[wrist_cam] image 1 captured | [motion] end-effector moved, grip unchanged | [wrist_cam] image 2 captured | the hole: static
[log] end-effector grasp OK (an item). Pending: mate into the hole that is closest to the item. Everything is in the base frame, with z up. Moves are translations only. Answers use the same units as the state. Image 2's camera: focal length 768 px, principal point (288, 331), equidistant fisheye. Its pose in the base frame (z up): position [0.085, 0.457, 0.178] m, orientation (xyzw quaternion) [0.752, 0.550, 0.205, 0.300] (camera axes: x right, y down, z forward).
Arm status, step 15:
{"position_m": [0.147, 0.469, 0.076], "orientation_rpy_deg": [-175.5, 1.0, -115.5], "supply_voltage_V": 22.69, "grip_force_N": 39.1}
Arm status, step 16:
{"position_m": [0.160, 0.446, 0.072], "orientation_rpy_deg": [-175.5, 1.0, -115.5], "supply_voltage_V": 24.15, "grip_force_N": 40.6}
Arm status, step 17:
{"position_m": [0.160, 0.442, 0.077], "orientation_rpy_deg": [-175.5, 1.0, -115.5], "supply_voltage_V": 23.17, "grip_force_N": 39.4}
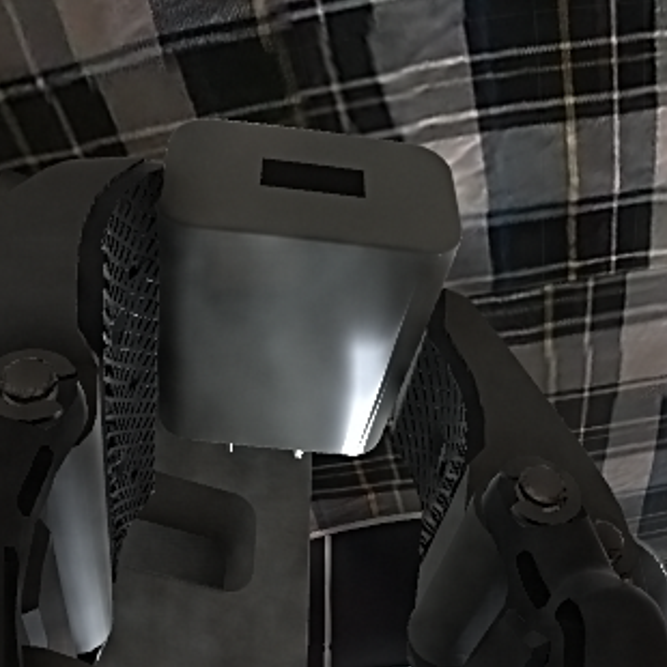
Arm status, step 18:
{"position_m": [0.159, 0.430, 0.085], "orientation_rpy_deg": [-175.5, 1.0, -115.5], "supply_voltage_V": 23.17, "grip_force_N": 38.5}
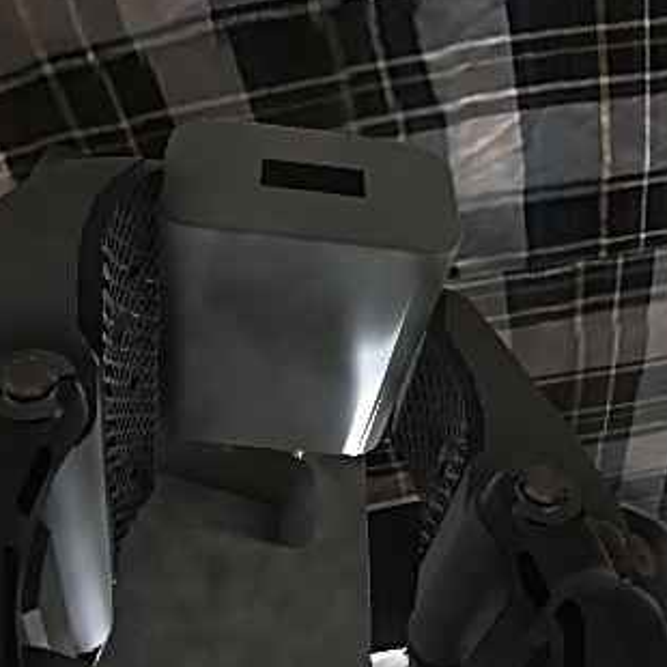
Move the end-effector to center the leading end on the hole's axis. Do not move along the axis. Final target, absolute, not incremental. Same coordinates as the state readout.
[0.156, 0.427, 0.089]
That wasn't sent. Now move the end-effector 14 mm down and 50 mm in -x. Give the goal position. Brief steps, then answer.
Now at [0.159, 0.430, 0.085]
Move by [-0.050, 0.000, -0.014]
x: 0.159 - 0.050 = 0.109
y: 0.430 + 0.000 = 0.430
z: 0.085 - 0.014 = 0.071
Final answer: [0.109, 0.430, 0.071]
